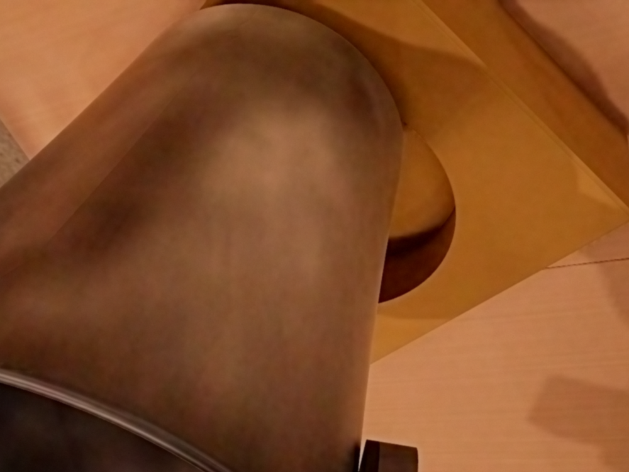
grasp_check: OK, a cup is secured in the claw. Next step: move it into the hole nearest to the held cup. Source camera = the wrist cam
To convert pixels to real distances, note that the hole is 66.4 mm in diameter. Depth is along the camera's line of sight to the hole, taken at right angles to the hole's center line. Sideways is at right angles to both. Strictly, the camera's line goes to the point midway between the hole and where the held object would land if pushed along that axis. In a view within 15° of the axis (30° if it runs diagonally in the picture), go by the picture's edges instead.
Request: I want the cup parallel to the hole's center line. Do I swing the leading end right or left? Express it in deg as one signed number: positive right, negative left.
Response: 0.8
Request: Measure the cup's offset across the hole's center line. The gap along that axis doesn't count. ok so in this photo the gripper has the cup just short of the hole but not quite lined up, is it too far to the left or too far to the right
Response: too far to the left
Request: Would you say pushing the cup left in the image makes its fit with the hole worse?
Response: Yes
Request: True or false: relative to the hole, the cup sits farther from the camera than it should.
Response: False
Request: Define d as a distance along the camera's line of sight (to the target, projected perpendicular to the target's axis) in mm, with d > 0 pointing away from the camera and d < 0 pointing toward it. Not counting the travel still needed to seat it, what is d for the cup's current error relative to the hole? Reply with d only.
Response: -17.8
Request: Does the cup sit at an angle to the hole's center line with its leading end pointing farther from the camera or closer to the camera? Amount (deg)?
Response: 0.6 degrees closer
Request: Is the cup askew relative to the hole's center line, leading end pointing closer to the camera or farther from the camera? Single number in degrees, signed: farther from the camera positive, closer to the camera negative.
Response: -0.6
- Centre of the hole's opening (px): (316, 208)
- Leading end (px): (267, 132)
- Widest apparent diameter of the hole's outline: 276 px
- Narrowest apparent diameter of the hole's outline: 211 px
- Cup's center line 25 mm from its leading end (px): (231, 202)
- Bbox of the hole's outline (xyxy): [187, 85, 455, 306]
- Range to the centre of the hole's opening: 17.6 cm
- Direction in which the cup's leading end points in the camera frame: [0.23, -0.65, 0.72]
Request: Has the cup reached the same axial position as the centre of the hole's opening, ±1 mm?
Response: No
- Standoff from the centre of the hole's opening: 4.5 mm
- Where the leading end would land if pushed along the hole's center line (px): (273, 121)
